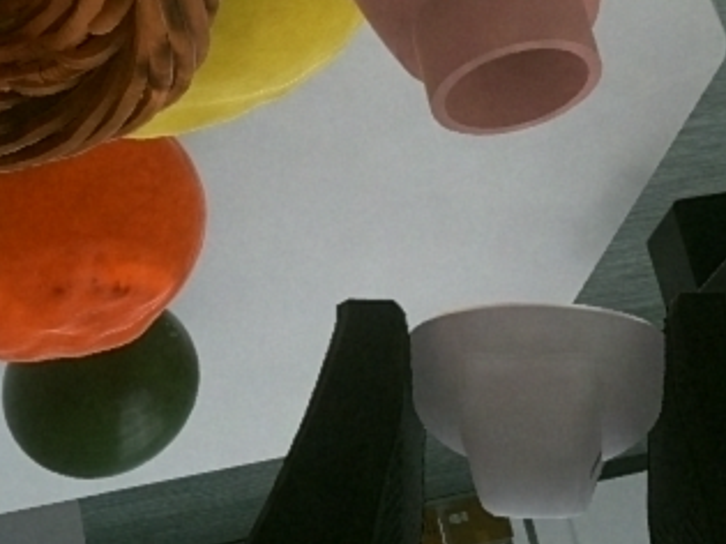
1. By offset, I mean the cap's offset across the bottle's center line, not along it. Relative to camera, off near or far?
Far

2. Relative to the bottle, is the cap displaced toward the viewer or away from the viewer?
Away from the viewer

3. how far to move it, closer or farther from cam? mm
closer, 7.8 mm

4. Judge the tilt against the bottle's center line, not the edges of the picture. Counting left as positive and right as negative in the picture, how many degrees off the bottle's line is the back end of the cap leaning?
16°

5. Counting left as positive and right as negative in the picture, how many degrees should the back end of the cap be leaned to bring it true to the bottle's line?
-16°

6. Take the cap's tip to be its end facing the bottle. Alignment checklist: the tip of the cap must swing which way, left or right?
left

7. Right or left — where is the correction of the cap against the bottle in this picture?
Right

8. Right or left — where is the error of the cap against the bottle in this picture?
Left
